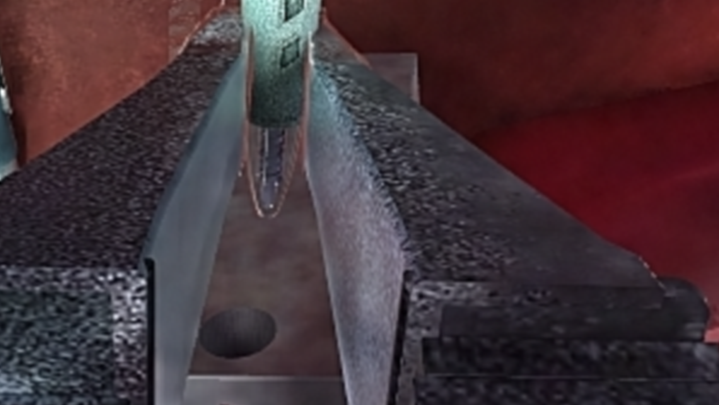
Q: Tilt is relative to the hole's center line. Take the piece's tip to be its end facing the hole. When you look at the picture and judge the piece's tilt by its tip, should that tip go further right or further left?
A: The tip should go further right.

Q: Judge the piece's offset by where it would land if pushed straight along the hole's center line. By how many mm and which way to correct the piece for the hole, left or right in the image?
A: 6.4 mm left

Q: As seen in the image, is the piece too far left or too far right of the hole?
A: Too far right

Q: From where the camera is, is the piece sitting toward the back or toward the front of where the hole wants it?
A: front

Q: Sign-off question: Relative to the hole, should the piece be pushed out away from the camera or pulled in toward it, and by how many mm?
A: Out away from the camera, 2.2 mm
